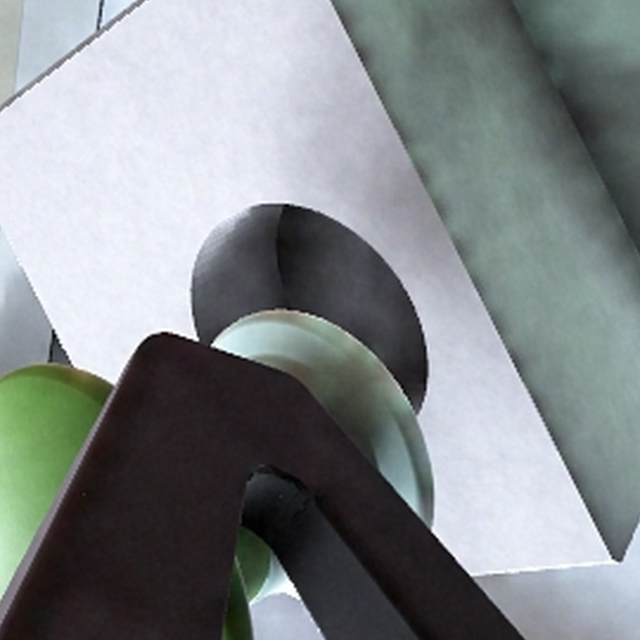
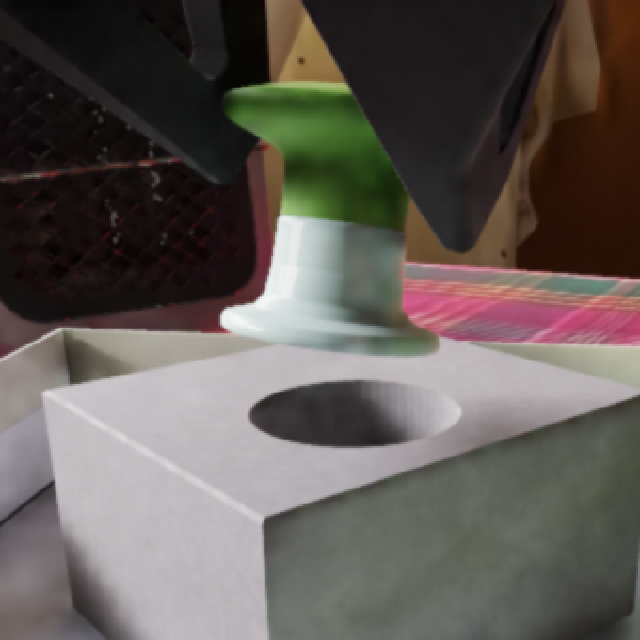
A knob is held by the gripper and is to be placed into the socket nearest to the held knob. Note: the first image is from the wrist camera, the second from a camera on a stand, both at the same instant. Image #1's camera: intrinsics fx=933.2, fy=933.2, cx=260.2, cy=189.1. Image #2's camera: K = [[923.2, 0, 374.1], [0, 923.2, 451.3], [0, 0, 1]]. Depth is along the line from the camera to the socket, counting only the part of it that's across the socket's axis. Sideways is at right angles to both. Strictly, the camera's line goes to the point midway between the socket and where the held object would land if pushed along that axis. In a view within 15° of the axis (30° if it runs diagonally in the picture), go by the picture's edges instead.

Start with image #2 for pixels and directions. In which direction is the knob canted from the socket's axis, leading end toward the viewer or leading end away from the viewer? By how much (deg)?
7.7 degrees toward
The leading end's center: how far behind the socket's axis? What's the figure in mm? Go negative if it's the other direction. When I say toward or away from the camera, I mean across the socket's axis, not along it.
-10.0
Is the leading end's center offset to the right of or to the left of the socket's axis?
Left
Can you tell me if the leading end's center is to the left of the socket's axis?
Yes
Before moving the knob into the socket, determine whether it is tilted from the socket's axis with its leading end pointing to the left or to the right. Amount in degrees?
8.0 degrees left
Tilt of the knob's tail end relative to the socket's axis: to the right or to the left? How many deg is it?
8.0 degrees right
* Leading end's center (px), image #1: [307, 454]
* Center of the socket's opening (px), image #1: [300, 335]
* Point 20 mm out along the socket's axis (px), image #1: [197, 417]
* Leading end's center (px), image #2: [330, 339]
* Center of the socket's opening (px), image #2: [355, 410]
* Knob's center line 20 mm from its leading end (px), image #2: [346, 193]
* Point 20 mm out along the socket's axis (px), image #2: [352, 283]
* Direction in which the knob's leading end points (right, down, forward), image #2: [-0.13, 0.97, 0.22]
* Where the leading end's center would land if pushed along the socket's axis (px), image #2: [332, 432]
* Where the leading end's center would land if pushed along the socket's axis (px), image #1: [371, 391]
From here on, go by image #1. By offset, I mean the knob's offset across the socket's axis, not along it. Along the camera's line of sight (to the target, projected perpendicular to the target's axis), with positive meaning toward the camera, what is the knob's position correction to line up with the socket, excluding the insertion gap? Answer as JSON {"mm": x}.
{"mm": -2.7}
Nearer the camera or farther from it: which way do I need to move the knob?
Farther from it.
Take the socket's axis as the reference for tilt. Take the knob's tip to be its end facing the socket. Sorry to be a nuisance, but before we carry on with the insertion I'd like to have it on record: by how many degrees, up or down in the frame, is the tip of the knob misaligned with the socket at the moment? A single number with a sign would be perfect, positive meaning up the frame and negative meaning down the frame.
-10.8°
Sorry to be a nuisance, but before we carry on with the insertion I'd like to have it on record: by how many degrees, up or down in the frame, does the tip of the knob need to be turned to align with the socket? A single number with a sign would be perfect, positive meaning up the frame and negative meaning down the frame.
+10.8°
